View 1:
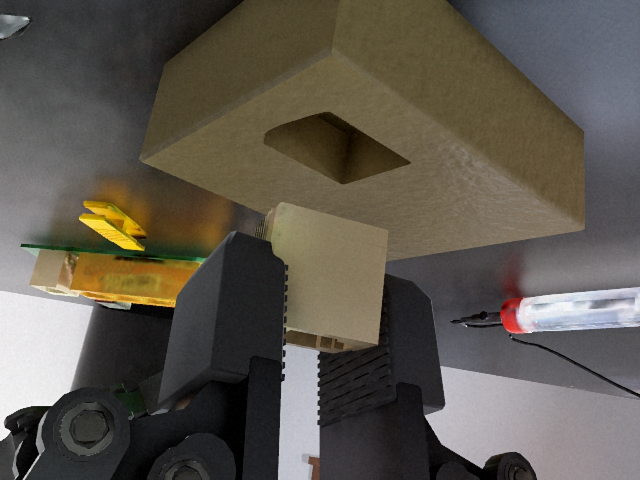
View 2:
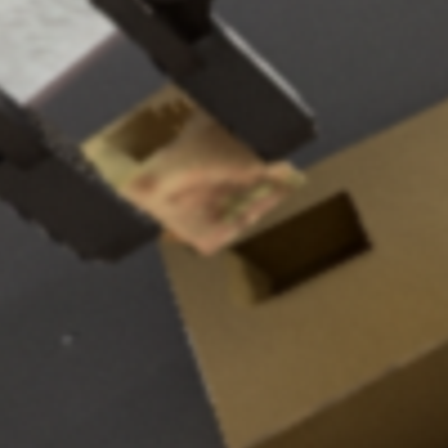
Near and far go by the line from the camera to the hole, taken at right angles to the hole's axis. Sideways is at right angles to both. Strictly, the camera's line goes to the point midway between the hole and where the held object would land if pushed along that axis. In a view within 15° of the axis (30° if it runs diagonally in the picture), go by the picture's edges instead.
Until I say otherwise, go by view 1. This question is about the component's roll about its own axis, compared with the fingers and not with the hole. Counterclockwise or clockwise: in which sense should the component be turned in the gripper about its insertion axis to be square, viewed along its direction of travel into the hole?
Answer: Clockwise
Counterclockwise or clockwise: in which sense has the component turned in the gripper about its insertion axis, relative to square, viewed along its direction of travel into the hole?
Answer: Counterclockwise
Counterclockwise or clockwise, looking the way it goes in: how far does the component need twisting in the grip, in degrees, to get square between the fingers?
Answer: clockwise, 9.0 degrees
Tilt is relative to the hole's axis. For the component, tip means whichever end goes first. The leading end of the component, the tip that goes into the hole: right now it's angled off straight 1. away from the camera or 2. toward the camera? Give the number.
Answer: 1
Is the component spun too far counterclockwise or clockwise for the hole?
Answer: Counterclockwise
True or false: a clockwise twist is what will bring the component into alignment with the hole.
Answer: True
